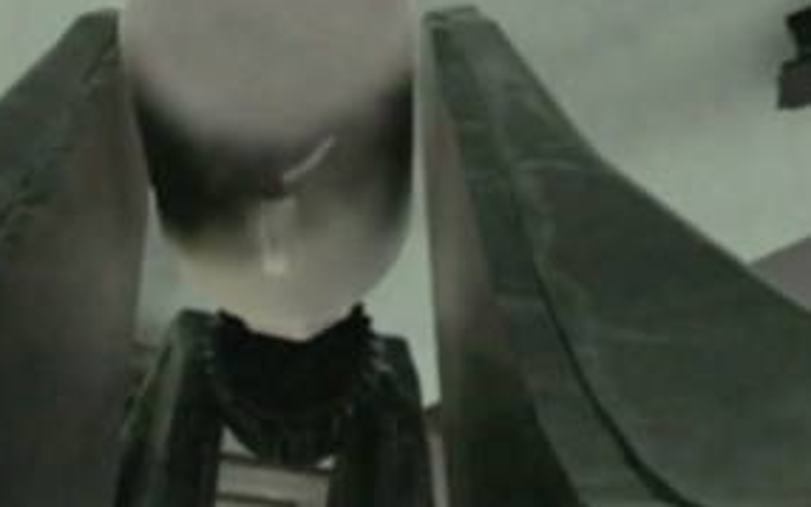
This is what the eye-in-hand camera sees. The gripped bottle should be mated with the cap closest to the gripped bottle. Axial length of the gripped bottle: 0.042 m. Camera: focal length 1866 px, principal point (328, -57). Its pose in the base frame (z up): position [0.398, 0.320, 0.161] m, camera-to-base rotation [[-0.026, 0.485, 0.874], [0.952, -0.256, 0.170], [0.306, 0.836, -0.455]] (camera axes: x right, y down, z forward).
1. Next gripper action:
It's lined up and straight, so push it straight in.
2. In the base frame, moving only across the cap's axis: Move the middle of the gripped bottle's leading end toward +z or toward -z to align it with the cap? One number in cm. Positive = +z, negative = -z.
-0.1
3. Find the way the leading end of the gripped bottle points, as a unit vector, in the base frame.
[0.99, 0.02, 0.12]
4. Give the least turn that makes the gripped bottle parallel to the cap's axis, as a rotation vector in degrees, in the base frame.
[0, 0, -1]
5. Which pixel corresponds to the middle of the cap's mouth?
(292, 344)
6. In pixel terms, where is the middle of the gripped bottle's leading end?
(292, 275)
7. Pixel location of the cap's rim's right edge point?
(365, 339)
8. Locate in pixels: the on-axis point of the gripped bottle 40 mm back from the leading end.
(267, 17)
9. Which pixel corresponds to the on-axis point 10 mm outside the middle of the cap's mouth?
(289, 298)
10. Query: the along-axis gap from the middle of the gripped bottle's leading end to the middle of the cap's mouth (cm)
1.6 cm
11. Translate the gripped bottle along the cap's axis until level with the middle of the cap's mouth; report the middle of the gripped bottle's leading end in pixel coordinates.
(297, 348)
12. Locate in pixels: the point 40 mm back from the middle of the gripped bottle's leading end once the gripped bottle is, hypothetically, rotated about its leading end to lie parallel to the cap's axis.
(278, 18)
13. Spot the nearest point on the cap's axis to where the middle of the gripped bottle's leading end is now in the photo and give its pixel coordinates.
(287, 270)
